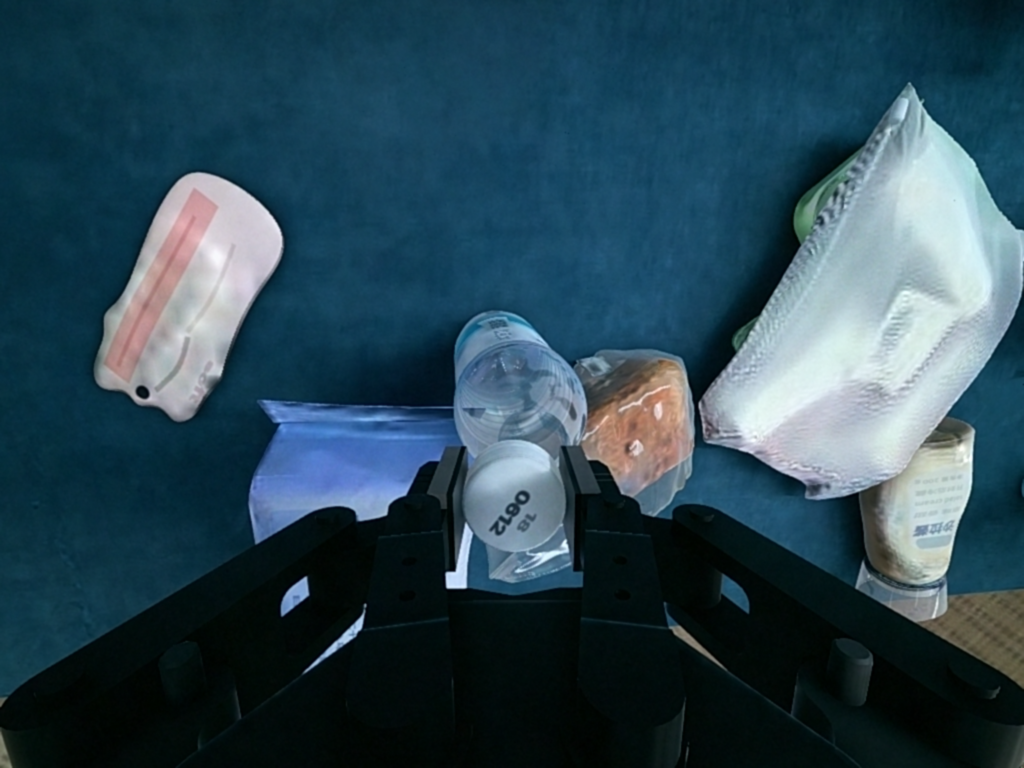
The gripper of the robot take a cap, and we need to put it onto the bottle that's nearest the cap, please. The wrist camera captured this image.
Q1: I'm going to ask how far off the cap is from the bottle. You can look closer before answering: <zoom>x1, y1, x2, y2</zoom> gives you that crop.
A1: <zoom>360, 350, 610, 600</zoom>
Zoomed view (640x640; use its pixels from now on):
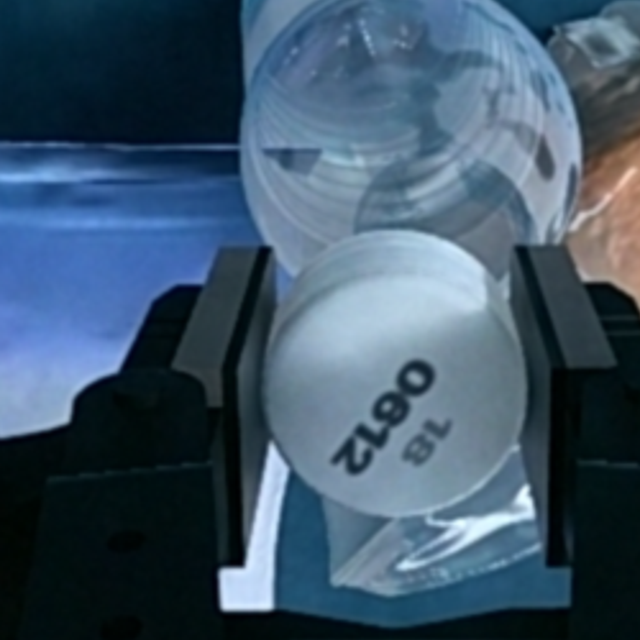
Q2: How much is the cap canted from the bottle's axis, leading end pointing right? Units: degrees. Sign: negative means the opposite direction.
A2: +5.2
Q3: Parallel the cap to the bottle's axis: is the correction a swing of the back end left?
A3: No
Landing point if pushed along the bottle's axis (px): x=381, y=297
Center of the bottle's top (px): x=459, y=276
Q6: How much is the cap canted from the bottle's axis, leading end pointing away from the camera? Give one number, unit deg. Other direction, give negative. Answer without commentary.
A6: +7.0
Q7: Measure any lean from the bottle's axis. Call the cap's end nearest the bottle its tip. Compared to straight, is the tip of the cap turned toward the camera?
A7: No
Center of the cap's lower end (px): x=393, y=341
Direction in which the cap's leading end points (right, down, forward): [0.00, -0.22, 0.98]
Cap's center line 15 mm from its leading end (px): x=394, y=396
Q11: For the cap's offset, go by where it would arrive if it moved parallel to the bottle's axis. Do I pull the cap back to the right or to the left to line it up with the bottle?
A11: right
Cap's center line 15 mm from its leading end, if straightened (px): x=410, y=406
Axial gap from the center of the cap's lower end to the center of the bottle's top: 12.0 mm
